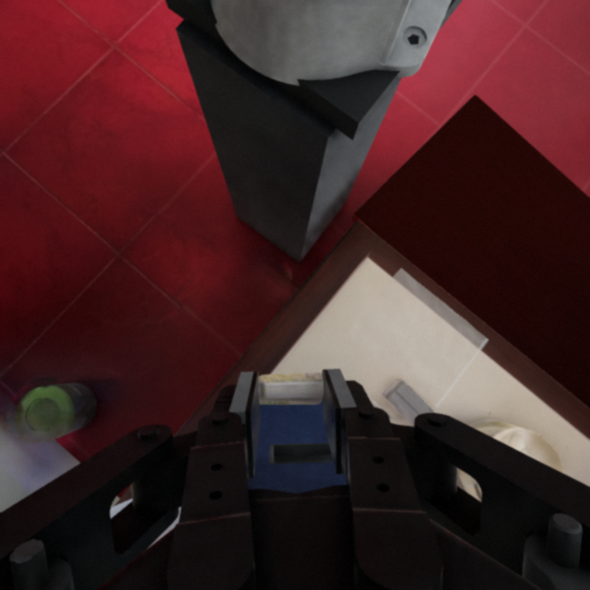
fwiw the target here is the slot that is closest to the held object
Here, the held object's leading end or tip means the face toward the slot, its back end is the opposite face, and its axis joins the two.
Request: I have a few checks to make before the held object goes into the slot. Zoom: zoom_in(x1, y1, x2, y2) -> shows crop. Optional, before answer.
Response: zoom_in(220, 340, 400, 520)
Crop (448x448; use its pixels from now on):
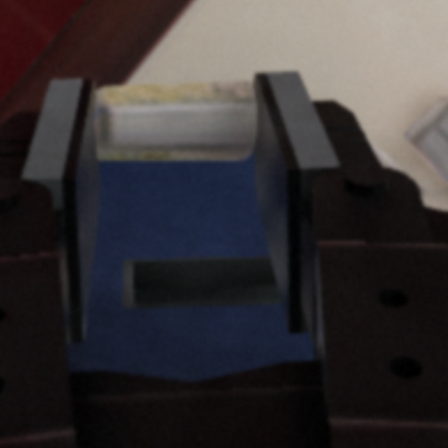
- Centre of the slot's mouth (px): [217, 280]
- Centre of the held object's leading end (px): [173, 152]
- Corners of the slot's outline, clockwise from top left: [132, 261], [298, 257], [306, 300], [131, 305]
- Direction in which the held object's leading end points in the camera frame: [0.00, 0.91, 0.41]
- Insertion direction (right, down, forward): [-0.01, 0.93, 0.37]
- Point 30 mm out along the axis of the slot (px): [220, 143]
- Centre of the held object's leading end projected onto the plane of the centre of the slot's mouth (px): [173, 316]
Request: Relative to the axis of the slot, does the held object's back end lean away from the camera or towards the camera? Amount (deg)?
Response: 2° towards
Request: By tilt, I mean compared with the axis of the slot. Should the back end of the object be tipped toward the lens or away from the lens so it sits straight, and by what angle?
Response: Away from the lens, 2°
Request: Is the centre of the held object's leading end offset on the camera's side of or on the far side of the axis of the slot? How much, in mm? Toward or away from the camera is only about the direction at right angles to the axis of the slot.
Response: 9 mm to the camera's side
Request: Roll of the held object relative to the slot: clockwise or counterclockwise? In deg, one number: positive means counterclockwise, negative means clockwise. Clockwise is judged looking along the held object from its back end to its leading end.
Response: 2
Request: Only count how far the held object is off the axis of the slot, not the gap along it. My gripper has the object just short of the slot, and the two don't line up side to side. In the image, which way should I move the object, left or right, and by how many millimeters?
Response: Right, 8 mm
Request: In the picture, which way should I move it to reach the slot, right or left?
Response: right
